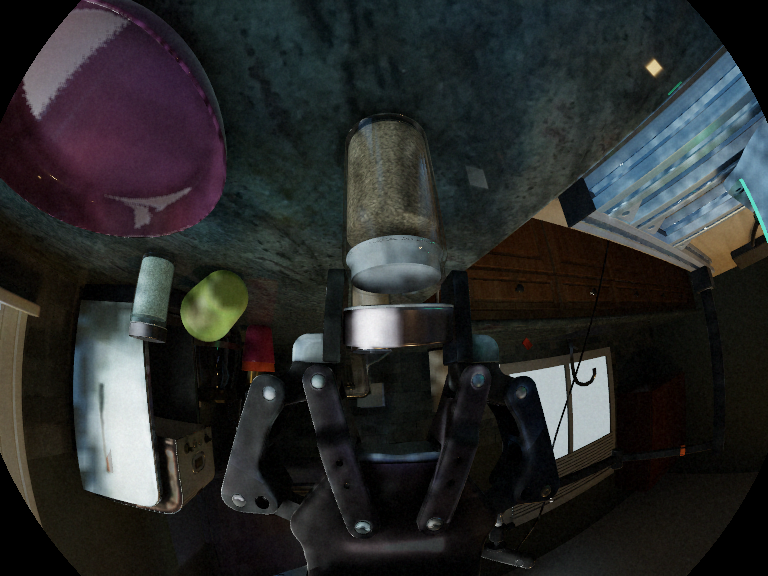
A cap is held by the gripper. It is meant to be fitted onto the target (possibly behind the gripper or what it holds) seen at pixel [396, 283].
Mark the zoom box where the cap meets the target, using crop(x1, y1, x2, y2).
crop(290, 210, 450, 370)
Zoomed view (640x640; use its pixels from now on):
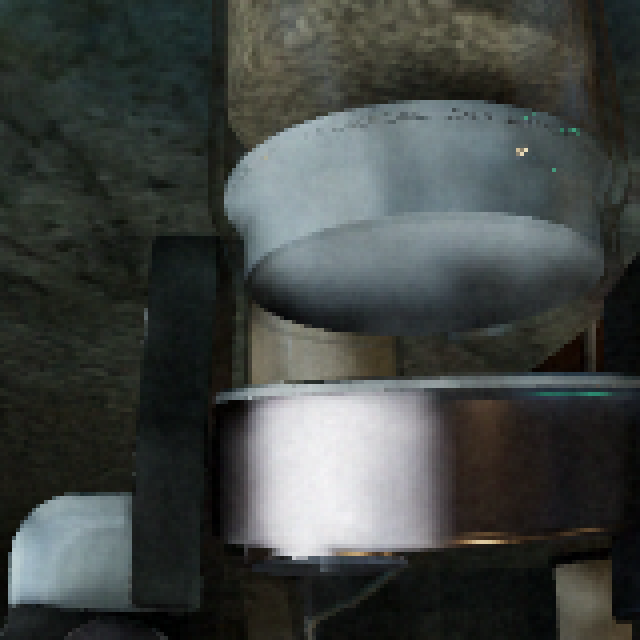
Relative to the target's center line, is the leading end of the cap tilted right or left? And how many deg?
Right, 2°
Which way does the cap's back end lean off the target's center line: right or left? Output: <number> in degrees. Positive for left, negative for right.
2
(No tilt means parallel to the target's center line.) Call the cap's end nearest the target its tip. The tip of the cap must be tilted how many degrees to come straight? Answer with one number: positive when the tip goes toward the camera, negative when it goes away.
-11°
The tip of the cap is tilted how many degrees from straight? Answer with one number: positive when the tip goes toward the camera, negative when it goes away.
+11°
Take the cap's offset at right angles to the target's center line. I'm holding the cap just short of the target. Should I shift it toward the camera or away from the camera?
I should shift it toward the camera.
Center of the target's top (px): (427, 292)
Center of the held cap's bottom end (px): (433, 389)
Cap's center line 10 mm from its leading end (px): (436, 487)
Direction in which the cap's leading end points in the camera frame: [-0.03, -0.99, 0.12]
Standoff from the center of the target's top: 9 mm
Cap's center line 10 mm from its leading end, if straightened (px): (439, 486)
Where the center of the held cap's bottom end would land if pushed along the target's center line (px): (428, 302)
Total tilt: 11°
